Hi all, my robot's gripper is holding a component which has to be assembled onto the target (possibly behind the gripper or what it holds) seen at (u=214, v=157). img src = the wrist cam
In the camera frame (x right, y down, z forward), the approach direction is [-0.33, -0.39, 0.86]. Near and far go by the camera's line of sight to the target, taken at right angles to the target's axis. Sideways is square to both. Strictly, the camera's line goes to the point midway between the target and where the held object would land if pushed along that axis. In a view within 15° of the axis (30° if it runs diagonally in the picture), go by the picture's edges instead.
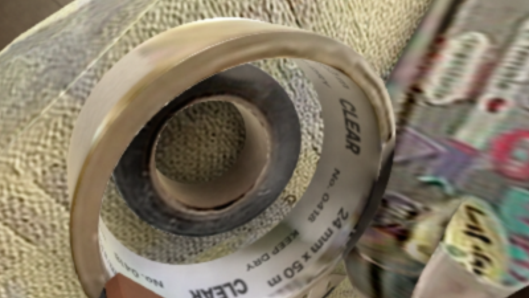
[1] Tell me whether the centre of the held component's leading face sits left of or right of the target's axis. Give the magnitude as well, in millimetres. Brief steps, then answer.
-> Leading end at (219, 167), target at (214, 157)
Gap along the axis ≈ 6.6 mm
Pushed straight on, it lands at (213, 159)
Its miss has a component of 2.1 px left
Scale that way ≈ 2.86 px/mm
Offset = 2.1 / 2.86 = 0.7 mm
So: left, 0.7 mm

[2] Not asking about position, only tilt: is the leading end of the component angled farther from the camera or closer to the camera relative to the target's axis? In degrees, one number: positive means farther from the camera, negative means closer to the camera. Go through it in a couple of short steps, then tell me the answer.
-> If it were straight, the component would be seen about 33° from end-on
It's seen about 37° from end-on
Its tail end leans 37 - 33 = 4° farther from the camera, so its leading end points closer to the camera
So: -4
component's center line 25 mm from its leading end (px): (253, 210)
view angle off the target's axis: 31°
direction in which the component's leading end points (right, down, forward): [-0.37, -0.43, 0.83]
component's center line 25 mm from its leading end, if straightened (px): (251, 207)
